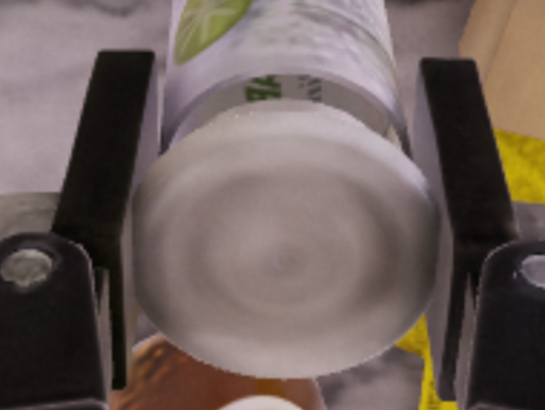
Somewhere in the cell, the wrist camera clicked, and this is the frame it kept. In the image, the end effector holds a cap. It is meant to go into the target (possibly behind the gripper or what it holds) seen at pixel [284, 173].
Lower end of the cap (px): (283, 199)
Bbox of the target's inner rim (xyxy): [164, 73, 403, 266]
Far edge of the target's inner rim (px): (288, 266)
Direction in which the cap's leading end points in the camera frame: [0.00, -0.45, 0.89]
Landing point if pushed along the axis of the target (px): (283, 184)
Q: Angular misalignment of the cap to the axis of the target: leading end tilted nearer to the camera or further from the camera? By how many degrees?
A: Further, 2 deg
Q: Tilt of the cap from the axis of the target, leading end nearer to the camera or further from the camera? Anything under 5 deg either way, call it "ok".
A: ok
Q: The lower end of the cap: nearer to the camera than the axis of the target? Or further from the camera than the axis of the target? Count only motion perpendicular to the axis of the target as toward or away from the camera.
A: Further
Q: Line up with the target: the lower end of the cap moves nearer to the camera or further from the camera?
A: Nearer
